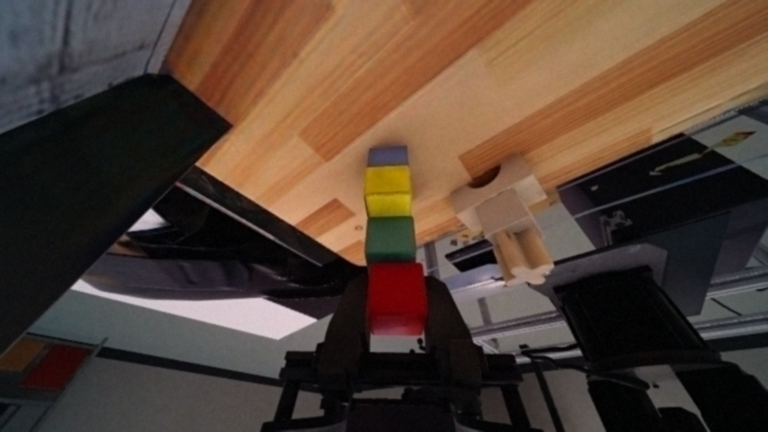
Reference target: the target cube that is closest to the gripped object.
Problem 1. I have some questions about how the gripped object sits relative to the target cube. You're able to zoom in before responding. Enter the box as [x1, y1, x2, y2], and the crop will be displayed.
[310, 220, 450, 360]
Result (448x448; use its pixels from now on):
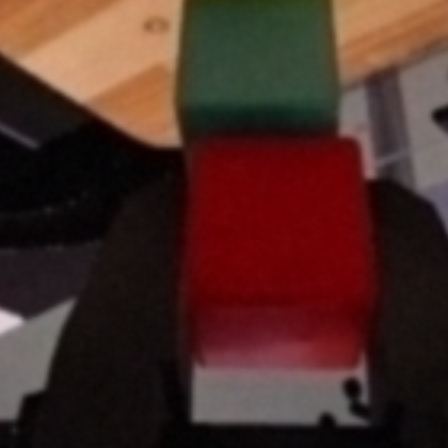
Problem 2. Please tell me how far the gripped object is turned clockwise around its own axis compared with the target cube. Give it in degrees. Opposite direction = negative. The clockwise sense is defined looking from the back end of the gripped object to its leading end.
+1
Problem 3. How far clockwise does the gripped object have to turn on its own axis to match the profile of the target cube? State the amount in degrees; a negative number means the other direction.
-1
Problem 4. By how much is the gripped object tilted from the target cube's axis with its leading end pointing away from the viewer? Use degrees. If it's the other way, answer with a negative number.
+1
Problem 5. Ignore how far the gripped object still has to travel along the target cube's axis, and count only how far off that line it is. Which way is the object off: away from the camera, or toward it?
away
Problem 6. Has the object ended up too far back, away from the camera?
Yes
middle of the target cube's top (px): [259, 152]
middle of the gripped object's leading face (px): [276, 179]
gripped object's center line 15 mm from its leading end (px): [277, 255]
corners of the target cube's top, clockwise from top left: [173, 108], [341, 105], [334, 190], [189, 192]
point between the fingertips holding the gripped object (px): [276, 215]
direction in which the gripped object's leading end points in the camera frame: [0.02, -0.71, 0.70]
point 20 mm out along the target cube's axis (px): [260, 256]
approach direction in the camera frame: [0.02, -0.72, 0.69]
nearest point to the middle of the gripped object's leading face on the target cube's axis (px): [259, 165]
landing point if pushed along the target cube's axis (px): [275, 166]
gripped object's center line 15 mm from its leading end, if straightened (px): [277, 256]
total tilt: 1°
